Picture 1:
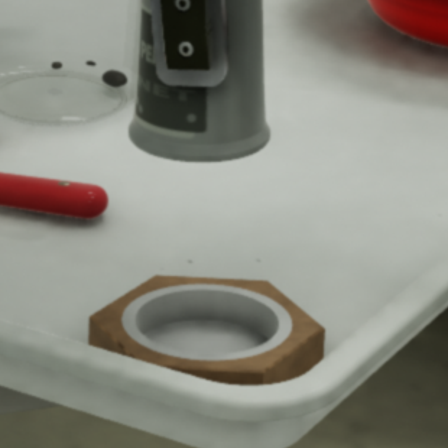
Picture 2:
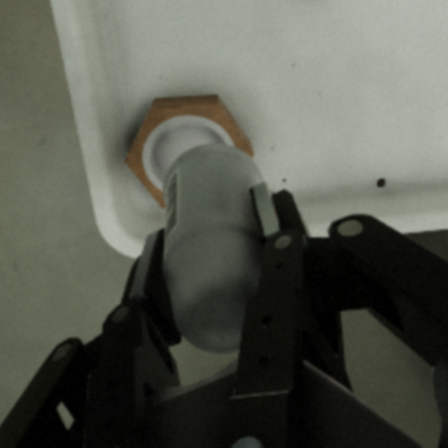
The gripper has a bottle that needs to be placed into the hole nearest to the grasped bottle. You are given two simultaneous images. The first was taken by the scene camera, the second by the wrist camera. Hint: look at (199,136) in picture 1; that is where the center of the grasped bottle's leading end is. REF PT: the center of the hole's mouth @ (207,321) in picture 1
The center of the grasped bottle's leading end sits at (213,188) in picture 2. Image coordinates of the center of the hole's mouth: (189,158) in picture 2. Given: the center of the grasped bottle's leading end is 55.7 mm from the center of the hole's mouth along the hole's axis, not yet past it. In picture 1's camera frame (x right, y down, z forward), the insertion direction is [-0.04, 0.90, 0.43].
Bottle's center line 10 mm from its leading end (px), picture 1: (199,107)
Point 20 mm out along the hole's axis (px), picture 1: (209,264)
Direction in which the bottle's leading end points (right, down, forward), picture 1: [-0.03, 0.91, 0.41]
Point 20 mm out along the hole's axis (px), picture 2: (188,176)
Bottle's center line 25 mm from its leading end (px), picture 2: (215,222)
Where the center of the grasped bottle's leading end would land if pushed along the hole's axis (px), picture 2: (211,135)
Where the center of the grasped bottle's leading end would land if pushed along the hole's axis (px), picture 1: (193,294)
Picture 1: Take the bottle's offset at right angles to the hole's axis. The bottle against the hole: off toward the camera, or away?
away
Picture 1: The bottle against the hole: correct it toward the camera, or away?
toward the camera
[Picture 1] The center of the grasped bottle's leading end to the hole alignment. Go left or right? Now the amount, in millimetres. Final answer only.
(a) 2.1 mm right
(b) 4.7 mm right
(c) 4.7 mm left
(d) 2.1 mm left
b
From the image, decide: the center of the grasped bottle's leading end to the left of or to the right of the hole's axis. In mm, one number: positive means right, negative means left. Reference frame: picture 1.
-4.7
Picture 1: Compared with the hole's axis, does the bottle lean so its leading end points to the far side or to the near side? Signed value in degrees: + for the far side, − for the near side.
-1
